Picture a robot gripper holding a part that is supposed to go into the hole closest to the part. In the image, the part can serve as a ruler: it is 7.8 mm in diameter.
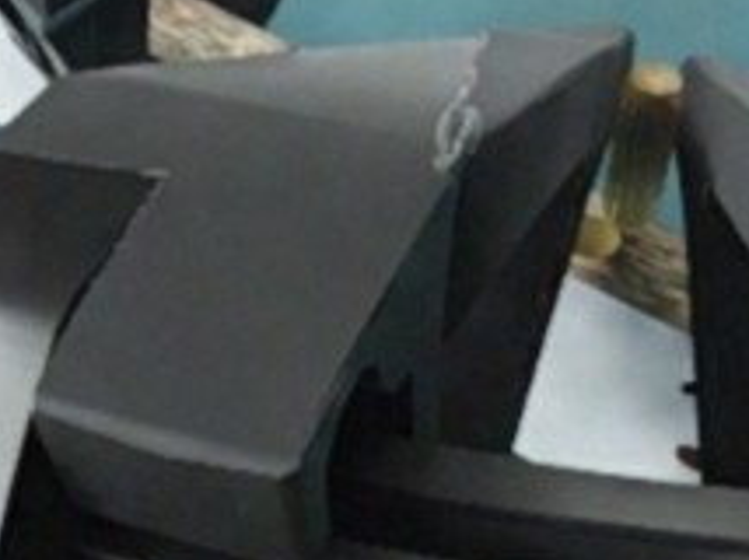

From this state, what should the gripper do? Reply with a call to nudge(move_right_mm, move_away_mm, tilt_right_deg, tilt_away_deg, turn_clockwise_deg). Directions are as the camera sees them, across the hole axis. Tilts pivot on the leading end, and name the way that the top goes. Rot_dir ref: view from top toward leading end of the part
nudge(-4.6, -1.6, 1, 1, 0)
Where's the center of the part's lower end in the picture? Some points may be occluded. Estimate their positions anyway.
(627, 218)
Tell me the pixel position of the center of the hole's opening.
(589, 236)
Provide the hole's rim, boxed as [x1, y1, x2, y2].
[560, 214, 618, 258]
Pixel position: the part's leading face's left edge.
(601, 213)
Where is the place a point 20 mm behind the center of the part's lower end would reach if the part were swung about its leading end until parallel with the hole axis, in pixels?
(652, 105)
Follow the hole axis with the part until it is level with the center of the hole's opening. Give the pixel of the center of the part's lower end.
(624, 234)
